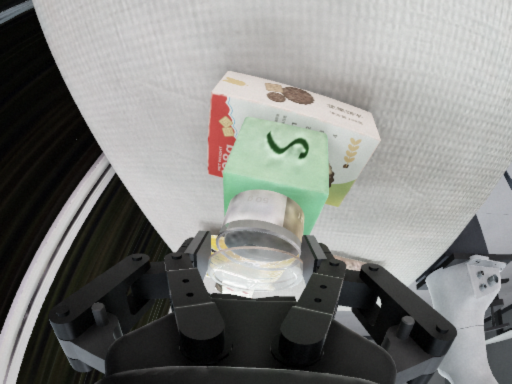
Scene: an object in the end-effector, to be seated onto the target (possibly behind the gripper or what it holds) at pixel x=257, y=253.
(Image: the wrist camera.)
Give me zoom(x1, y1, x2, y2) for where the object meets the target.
zoom(180, 170, 330, 320)
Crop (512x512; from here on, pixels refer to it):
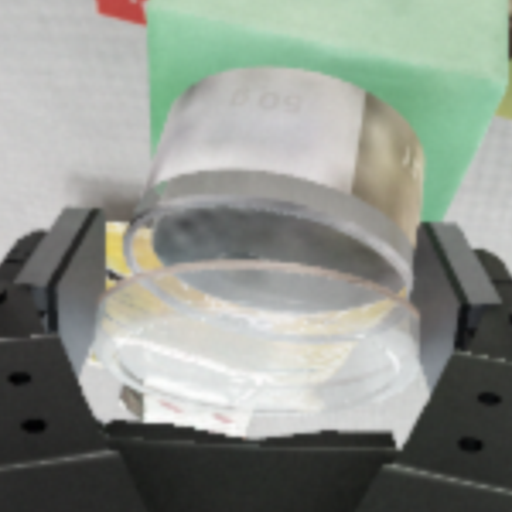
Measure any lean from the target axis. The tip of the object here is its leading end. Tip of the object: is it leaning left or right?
Left.
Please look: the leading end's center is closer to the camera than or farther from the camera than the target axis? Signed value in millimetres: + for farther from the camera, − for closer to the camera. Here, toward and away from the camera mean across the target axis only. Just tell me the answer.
-0.2
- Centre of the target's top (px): (266, 284)
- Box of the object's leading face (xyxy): [93, 258, 425, 385]
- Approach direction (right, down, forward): [0.19, -0.75, 0.64]
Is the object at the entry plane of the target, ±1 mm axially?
No
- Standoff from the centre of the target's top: 10.7 mm
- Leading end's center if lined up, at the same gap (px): (255, 332)
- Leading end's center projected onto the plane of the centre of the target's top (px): (269, 284)
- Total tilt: 8°
